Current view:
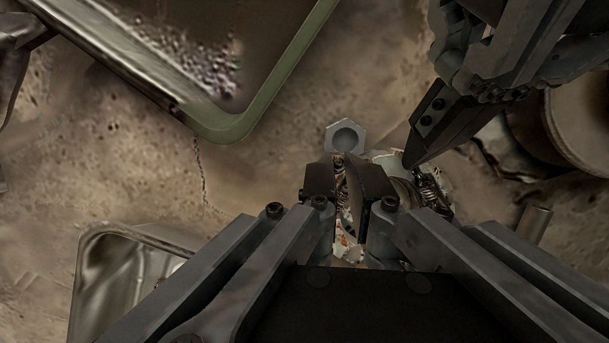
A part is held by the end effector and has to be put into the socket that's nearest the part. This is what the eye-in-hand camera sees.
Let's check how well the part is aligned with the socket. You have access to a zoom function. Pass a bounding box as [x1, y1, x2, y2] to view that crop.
[290, 110, 390, 210]
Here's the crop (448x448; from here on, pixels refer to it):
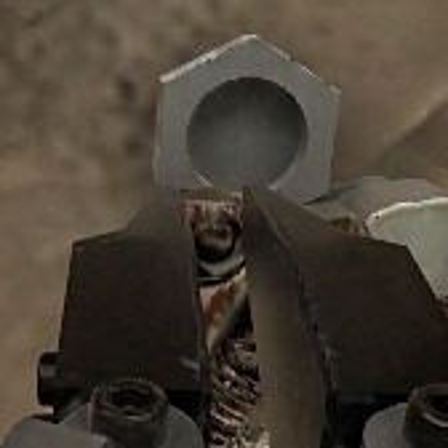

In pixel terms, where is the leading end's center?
[202, 236]

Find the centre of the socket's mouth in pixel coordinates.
[246, 138]

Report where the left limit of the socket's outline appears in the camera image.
[186, 138]

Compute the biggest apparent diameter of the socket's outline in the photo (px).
124 px

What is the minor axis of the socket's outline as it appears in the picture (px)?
118 px

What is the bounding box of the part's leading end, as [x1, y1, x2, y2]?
[150, 184, 253, 288]

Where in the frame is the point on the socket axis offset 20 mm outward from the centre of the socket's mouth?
[264, 152]

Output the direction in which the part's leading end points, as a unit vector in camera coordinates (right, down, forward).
[-0.02, -0.12, 0.99]

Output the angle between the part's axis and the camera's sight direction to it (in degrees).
10 degrees

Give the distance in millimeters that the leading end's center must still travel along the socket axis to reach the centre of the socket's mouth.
Can't tell exactly when looking along the axis: probably 12 to 29 mm. A look from the side would settle it.

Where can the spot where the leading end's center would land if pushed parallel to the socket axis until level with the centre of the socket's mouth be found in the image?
[192, 213]

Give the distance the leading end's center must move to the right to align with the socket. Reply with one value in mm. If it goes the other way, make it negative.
8.0

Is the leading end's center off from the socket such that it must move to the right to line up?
yes

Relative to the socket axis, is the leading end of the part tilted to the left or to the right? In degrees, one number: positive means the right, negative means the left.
-4

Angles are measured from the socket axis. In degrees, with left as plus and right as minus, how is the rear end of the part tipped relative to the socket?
-4°

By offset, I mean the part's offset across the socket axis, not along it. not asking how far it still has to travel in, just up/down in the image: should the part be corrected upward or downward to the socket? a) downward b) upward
b

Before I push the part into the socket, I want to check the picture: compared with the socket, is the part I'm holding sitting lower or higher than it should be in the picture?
lower

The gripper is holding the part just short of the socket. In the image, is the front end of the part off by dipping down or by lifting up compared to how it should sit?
down

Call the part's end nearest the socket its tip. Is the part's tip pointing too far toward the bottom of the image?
Yes
